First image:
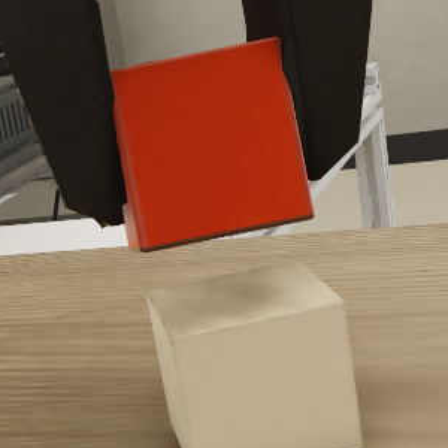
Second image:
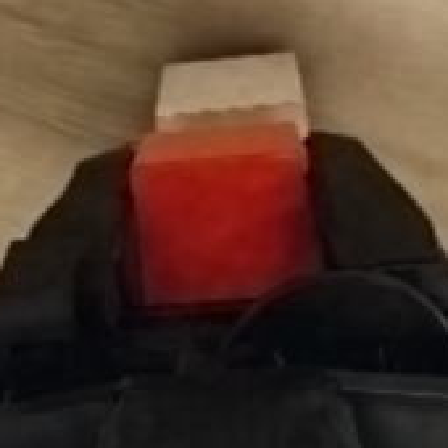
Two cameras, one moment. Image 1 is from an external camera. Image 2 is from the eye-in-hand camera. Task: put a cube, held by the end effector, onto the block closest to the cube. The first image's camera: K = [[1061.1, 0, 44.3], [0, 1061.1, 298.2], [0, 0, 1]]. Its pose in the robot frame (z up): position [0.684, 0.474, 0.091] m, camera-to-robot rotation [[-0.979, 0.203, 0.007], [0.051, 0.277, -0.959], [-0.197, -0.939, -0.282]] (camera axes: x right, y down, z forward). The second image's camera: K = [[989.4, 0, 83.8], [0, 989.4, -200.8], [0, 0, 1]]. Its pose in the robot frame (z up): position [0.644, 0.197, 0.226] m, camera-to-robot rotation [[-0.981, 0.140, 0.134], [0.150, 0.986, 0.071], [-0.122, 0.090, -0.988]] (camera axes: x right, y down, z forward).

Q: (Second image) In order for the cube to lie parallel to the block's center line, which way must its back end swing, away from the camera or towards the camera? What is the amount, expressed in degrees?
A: 13.9 degrees away
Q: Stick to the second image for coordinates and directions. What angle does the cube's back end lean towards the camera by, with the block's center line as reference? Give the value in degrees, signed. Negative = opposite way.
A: 13.9
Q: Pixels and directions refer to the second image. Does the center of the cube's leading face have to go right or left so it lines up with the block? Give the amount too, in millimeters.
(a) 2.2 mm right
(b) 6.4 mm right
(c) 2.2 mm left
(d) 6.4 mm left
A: a
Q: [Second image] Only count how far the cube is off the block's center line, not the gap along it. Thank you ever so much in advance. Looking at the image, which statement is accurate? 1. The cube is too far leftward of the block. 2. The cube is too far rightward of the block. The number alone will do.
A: 1
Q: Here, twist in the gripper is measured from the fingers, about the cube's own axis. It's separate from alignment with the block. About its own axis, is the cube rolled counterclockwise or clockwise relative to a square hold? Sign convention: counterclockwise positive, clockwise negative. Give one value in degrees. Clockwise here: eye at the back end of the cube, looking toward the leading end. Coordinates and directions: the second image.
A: -0.4
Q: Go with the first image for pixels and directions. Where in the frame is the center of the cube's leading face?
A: (216, 237)
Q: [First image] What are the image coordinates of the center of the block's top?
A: (238, 294)
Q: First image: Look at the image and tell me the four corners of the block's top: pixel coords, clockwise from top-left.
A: (144, 290), (298, 258), (346, 299), (168, 336)
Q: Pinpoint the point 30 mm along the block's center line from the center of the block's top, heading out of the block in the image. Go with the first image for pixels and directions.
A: (212, 131)
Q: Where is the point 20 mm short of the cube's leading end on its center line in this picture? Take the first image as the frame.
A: (194, 126)
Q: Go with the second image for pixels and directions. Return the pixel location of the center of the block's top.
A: (238, 175)
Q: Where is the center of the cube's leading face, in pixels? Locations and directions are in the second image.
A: (228, 203)
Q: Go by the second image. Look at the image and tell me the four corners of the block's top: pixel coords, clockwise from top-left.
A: (154, 115), (305, 100), (324, 236), (174, 248)
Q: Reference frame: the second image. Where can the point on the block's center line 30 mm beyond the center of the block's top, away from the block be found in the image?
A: (244, 256)
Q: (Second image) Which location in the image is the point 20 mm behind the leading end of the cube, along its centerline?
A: (228, 231)
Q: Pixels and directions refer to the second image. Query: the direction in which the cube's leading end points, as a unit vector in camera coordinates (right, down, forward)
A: [0.15, 0.15, 0.98]
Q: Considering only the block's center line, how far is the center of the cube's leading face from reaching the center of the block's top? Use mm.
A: 11.3 mm
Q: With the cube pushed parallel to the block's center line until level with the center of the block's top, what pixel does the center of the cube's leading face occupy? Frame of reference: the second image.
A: (227, 175)
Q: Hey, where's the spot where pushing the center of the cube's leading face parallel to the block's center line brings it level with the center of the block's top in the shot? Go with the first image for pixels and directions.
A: (225, 296)
